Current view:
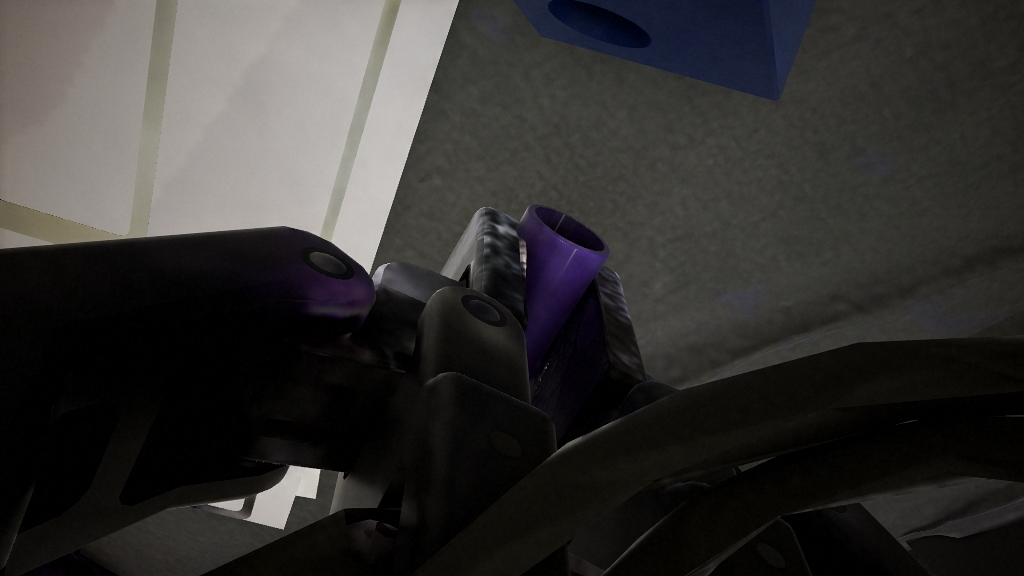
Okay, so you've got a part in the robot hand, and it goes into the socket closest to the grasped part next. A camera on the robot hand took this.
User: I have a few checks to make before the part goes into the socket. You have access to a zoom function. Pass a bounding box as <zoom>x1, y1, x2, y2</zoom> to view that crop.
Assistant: <zoom>380, 0, 900, 520</zoom>
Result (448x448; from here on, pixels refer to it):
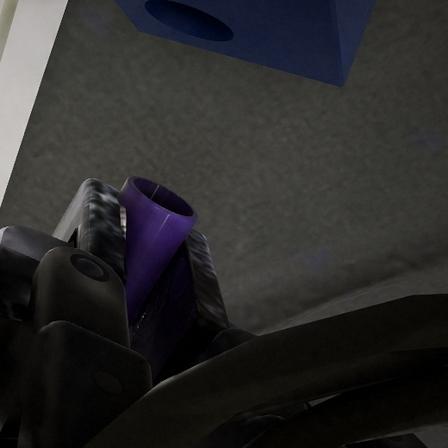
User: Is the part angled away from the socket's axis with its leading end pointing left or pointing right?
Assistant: Right
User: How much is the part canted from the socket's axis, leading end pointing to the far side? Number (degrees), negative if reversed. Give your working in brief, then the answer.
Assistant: If it were straight, the part would be seen about 87° from end-on
It's seen about 105° from end-on
Its back end leans 105 - 87 = 18° to the far side, so its leading end points to the near side
Answer: -18
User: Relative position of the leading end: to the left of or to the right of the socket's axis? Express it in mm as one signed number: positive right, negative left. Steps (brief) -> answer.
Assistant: Leading end at [163, 196], socket at [188, 21]
Gap along the axis ≈ 31.0 mm
Pushed straight in, it lands at [225, 32]
Its miss has a component of 38.1 px right
Scale that way ≈ 5.64 px/mm
Offset = 38.1 / 5.64 = 6.8 mm
Answer: 6.8
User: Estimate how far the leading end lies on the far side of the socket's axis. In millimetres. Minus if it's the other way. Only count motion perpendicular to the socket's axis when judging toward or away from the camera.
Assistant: -1.5
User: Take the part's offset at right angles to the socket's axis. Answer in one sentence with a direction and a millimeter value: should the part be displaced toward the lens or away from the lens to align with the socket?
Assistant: It should be displaced 1.5 mm away from the lens.
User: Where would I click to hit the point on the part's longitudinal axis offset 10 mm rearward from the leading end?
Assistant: [136, 242]
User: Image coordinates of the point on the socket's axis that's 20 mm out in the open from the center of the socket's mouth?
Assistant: [149, 126]
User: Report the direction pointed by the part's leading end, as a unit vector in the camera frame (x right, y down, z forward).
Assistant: [0.47, -0.81, -0.34]
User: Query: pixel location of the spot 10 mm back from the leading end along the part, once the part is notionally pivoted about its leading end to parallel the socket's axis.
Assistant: [144, 249]
